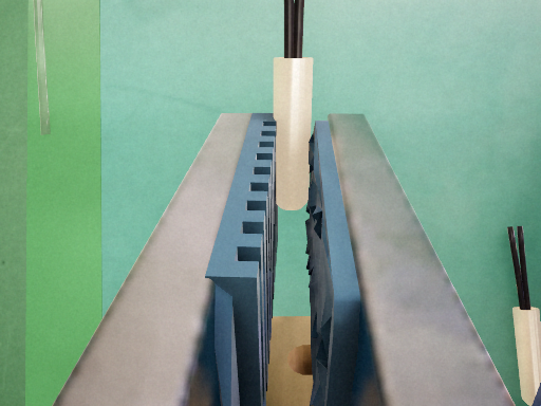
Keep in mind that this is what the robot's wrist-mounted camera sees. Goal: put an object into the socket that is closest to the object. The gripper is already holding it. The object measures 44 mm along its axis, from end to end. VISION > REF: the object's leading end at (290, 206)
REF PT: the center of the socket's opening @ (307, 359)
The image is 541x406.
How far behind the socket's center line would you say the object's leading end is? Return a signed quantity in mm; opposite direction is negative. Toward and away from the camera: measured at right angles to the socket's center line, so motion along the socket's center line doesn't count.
6.3
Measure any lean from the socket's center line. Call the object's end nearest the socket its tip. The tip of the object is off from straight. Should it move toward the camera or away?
away
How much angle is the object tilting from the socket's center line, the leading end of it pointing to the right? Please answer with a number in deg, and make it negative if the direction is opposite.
-3
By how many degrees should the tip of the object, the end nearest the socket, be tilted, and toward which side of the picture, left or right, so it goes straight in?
3° to the right
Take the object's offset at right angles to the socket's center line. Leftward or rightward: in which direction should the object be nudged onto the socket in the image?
Rightward
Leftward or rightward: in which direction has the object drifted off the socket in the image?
Leftward
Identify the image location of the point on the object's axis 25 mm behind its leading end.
(293, 44)
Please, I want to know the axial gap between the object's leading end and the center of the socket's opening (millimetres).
26.3 mm
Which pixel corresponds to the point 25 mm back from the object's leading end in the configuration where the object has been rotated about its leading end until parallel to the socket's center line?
(283, 44)
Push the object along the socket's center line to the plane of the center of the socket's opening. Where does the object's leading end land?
(296, 335)
